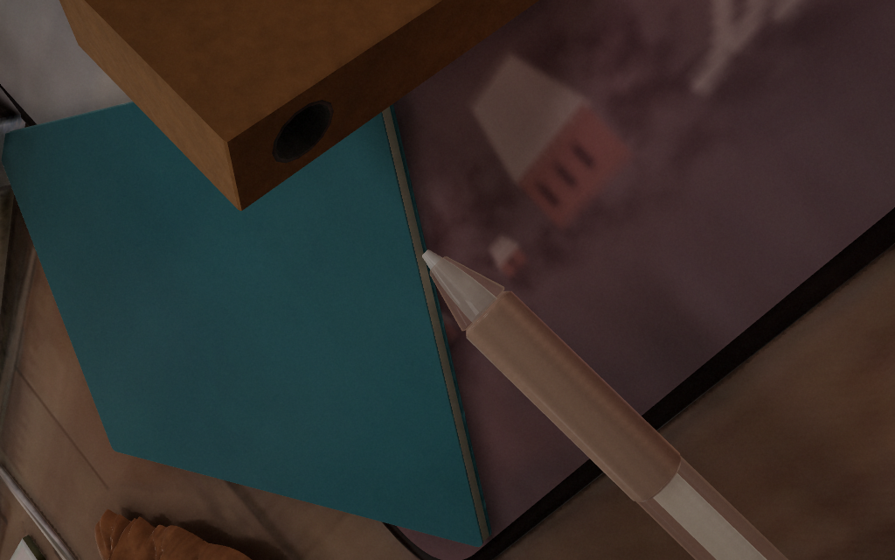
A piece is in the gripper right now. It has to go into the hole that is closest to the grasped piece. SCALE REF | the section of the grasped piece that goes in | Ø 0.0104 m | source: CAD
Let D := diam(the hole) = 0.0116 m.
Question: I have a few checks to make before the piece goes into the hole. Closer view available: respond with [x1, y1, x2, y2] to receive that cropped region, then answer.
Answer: [180, 90, 600, 510]
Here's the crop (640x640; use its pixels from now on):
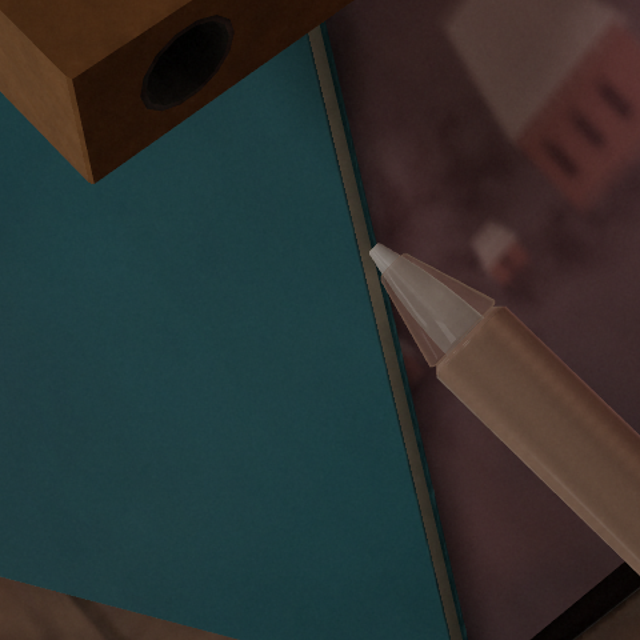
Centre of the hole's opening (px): (188, 64)
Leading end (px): (373, 247)
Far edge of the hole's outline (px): (205, 81)
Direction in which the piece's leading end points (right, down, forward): [-0.72, -0.69, 0.08]
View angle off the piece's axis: 83 deg
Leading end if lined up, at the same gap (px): (370, 241)
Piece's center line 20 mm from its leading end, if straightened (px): (509, 380)
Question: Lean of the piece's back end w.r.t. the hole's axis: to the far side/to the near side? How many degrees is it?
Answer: Far side, 7 deg
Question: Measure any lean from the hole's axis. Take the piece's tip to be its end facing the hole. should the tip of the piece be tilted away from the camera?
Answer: yes
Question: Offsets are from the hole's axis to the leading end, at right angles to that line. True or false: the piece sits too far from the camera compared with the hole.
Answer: True
